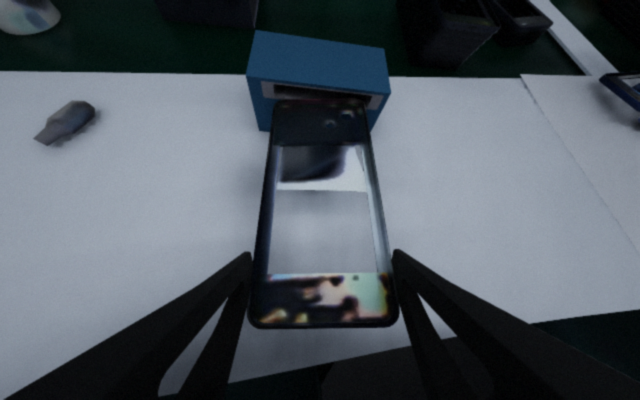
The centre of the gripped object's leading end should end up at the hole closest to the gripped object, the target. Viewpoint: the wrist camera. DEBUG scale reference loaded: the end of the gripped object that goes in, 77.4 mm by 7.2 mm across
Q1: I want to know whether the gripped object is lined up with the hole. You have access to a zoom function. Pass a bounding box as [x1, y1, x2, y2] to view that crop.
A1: [150, 10, 490, 350]
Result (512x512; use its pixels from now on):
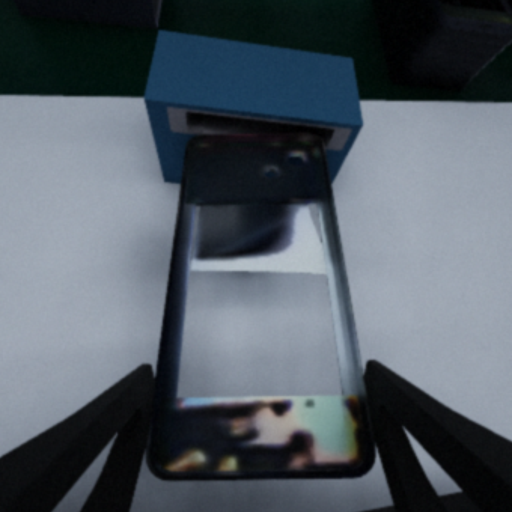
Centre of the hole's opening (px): (260, 130)
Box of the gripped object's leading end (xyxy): [194, 132, 315, 145]
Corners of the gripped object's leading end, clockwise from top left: (194, 134), (315, 132), (313, 143), (196, 145)
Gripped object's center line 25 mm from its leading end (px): (255, 170)
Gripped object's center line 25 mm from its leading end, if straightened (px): (254, 173)
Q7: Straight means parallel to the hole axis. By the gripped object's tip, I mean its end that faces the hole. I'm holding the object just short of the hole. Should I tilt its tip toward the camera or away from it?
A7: Toward the camera.
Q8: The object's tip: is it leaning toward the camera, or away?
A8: away
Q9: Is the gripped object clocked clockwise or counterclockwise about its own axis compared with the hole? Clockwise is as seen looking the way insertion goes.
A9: Counterclockwise
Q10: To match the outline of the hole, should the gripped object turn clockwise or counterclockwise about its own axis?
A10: Clockwise
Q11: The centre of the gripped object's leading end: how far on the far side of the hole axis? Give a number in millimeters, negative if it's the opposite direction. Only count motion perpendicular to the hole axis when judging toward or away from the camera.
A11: 4
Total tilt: 5°
